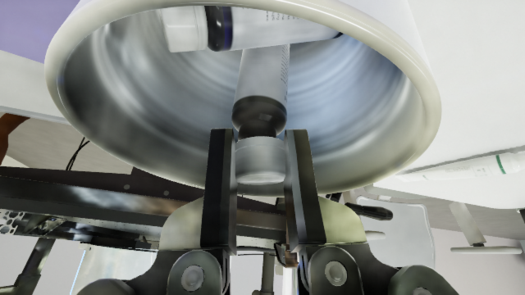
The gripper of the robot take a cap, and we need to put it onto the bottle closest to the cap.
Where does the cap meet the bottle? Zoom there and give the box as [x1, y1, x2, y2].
[200, 90, 300, 190]
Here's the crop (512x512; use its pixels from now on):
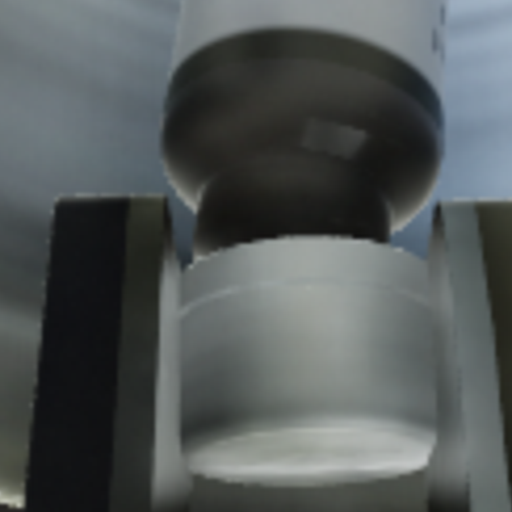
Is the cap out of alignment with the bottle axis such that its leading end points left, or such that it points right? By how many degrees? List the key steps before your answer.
Leading end at [306, 290]
10 mm back along its center line: [310, 413]
If it were straight, that would be at [294, 409]
The difference has a component of 15.7 px right
At about 13.32 px/mm, that's 15.7 / 13.32 = 1.2 mm
Its rear end leans asin(1.2 / 10) = 7° that way, so its leading end points left
So: 7° left
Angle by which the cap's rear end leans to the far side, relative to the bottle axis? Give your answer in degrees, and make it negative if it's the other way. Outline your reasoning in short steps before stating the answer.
If it were straight, the cap would be seen about 63° from end-on
It's seen about 69° from end-on
Its rear end leans 69 - 63 = 6° to the far side, so its leading end points to the near side
So: 6
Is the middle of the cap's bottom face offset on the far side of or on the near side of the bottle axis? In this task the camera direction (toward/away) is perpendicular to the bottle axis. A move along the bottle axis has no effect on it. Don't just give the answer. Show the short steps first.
Leading end at [306, 290], bottle at [289, 260]
Gap along the axis ≈ 3.5 mm
Pushed straight on, it lands at [310, 251]
Its miss has a component of 11.2 px to the near side
Scale that way ≈ 5.87 px/mm
Offset = 11.2 / 5.87 = 1.9 mm
So: near side
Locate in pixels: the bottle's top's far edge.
[285, 303]
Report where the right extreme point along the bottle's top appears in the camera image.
[387, 270]
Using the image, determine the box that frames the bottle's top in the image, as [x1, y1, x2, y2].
[191, 209, 386, 304]
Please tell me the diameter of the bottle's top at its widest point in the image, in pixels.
196
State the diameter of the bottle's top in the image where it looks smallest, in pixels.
93
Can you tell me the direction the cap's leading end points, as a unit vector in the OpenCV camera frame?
[-0.03, -0.93, 0.36]
